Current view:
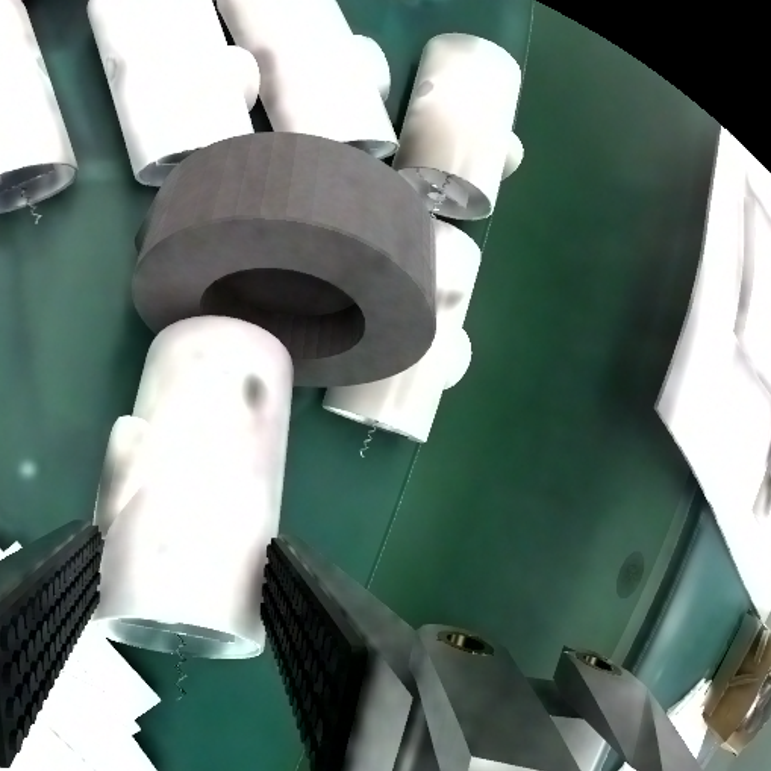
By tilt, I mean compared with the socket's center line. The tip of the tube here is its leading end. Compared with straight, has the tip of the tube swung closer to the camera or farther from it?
farther
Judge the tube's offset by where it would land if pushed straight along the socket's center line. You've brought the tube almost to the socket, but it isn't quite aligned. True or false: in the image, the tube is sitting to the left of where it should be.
True
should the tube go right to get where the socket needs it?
yes
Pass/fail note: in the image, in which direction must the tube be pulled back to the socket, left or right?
Right
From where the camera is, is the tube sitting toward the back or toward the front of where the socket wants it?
back
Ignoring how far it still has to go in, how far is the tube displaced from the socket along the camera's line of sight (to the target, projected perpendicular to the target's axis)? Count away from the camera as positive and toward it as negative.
+22.9 mm
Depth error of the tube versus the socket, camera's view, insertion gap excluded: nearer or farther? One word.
farther
